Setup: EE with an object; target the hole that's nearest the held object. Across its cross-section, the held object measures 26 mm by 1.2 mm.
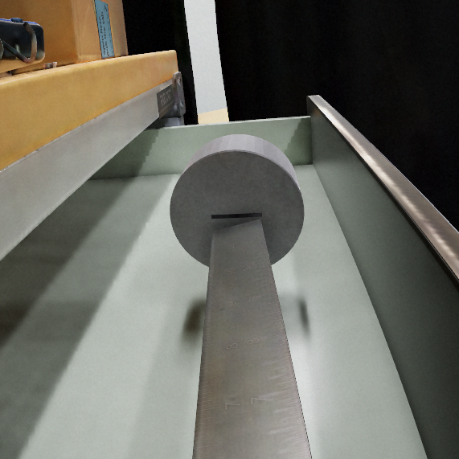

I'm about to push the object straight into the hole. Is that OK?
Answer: No. Swing the object's back end 4 degrees left and 5 degrees away from the camera, pivoting on its leading end. Roll it 11 degrees clockwise, as seen from its back end. Move the object 1 mm left and 2 mm towards the camera. Then guide it straight in.
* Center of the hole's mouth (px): (236, 215)
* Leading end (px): (236, 226)
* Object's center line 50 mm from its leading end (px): (239, 268)
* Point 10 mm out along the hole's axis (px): (235, 223)
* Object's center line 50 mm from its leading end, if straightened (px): (230, 277)
